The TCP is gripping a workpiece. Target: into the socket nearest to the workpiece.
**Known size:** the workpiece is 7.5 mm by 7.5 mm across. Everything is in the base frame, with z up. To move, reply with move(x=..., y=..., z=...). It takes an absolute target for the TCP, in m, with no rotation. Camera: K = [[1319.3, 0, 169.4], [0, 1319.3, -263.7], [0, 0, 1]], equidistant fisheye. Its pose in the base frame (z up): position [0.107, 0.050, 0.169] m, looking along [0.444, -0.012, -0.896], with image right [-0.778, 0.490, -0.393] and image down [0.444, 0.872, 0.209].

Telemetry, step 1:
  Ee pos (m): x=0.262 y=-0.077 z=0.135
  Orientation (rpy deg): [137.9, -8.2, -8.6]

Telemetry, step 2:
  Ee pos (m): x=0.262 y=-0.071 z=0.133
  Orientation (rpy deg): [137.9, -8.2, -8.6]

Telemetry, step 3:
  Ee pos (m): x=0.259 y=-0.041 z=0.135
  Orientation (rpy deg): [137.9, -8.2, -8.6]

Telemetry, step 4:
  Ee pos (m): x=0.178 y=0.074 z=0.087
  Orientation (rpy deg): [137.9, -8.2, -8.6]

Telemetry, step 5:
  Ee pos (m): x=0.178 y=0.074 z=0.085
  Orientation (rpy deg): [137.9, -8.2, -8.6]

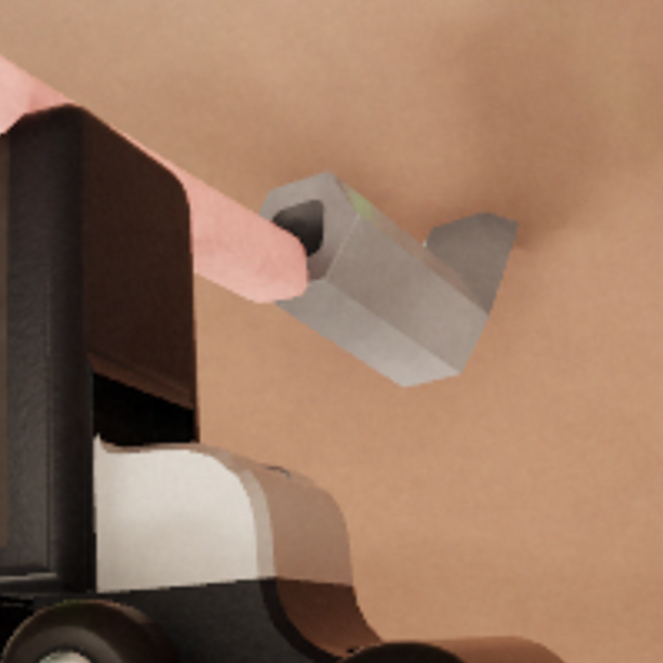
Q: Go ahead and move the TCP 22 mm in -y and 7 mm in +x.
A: move(x=0.185, y=0.052, z=0.085)
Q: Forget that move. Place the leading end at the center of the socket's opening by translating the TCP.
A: move(x=0.177, y=0.072, z=0.079)
